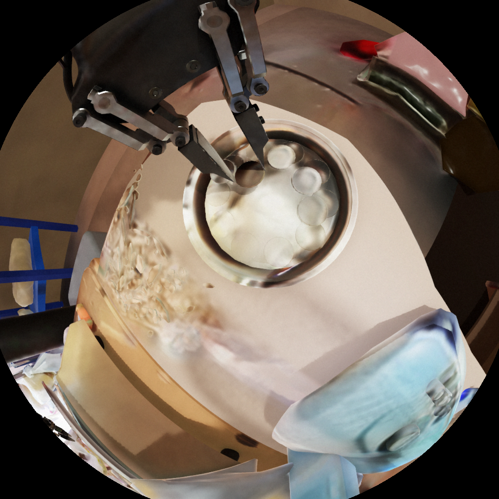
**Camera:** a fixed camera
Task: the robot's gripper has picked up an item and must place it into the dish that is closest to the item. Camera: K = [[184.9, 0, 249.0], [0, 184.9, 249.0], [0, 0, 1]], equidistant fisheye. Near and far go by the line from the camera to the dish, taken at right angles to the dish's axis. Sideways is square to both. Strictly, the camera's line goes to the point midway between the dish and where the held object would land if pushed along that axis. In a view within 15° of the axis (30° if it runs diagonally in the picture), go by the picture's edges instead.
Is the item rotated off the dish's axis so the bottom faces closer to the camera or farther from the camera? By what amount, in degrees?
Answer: 8° closer
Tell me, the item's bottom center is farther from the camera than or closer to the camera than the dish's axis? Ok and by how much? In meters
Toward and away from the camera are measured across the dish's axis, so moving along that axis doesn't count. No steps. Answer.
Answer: 0.018 m farther
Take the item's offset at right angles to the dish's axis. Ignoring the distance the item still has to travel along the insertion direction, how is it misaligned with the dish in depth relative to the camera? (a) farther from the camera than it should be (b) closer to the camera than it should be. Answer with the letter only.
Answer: a
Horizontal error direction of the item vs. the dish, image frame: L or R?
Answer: L
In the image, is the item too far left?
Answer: Yes
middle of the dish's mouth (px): (264, 192)
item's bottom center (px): (249, 174)
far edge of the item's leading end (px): (243, 164)
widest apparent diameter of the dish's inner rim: 166 px
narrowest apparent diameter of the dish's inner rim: 157 px
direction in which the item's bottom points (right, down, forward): [0.33, 0.12, 0.94]
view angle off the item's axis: 36°
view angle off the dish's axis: 20°
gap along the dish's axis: 0.003 m
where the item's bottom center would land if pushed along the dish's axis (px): (250, 176)
